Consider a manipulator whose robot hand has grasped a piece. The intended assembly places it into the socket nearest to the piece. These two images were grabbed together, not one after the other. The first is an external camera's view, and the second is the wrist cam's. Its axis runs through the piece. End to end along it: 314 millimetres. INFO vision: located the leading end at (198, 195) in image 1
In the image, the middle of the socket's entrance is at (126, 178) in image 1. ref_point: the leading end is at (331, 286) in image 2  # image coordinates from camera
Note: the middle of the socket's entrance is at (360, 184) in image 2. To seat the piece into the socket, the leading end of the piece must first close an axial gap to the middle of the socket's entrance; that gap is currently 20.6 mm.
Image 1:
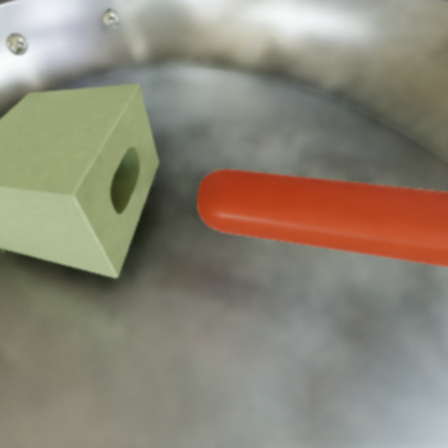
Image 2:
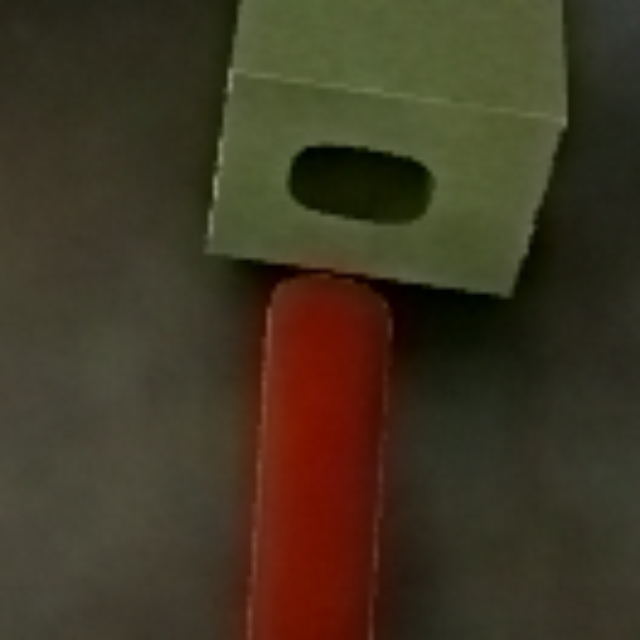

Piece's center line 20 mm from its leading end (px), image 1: (292, 207)
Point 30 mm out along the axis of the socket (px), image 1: (240, 187)
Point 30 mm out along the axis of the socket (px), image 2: (350, 335)
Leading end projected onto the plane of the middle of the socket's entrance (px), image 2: (339, 185)
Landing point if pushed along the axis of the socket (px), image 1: (123, 188)
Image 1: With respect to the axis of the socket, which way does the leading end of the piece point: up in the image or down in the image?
Up
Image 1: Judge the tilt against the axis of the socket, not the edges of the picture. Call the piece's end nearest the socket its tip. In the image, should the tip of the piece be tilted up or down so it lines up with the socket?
down
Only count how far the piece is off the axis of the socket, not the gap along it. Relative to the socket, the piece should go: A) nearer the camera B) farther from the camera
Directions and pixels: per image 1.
B
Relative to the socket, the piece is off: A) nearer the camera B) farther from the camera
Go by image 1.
A
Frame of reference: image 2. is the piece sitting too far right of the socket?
no
